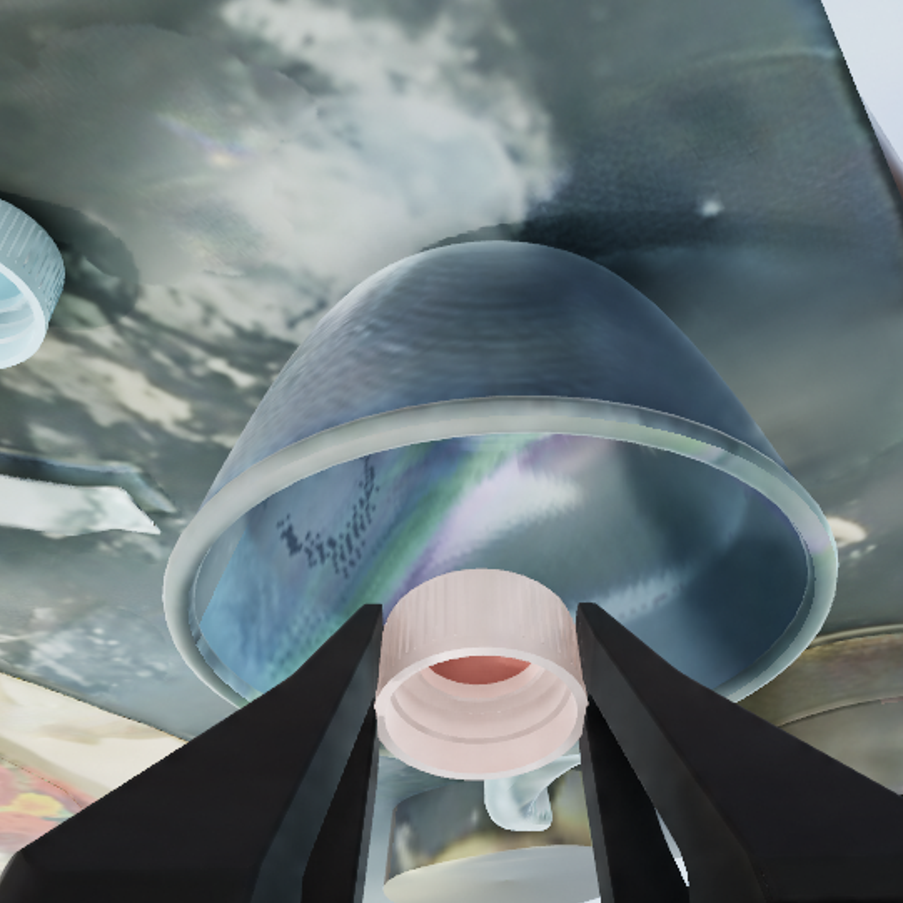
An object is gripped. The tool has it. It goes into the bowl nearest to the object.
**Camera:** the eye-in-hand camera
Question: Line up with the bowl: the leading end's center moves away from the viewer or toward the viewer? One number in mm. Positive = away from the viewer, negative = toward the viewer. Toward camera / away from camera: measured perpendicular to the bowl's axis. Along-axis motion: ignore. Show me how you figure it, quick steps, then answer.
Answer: Leading end at [479, 631], bowl at [504, 636]
Gap along the axis ≈ 2.9 mm
Pushed straight in, it lands at [478, 615]
Its miss has a component of 23.0 px toward the viewer
Scale that way ≈ 3.04 px/mm
Offset = 23.0 / 3.04 = 7.6 mm
Answer: 7.6
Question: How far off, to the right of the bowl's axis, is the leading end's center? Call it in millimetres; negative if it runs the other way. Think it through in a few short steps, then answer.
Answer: Leading end at [479, 631], bowl at [504, 636]
Gap along the axis ≈ 2.9 mm
Pushed straight in, it lands at [478, 615]
Its miss has a component of 25.3 px to the left
Scale that way ≈ 6.05 px/mm
Offset = 25.3 / 6.05 = 4.2 mm
Answer: -4.2
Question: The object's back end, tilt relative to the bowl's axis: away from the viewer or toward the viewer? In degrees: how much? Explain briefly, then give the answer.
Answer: If it were straight, the object would be seen about 61° from end-on
It's seen about 50° from end-on
Its back end leans 61 - 50 = 11° toward the viewer, so its leading end points away from the viewer
Answer: toward, 11°
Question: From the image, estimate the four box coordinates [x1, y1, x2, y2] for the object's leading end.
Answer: [385, 565, 572, 690]
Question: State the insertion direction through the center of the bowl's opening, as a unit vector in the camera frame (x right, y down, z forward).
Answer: [-0.05, -0.72, 0.69]
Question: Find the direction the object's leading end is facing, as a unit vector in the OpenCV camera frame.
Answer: [-0.04, -0.57, 0.82]
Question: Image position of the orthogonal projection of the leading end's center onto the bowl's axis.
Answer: [505, 652]
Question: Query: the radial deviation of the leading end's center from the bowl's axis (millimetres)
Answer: 8.6 mm
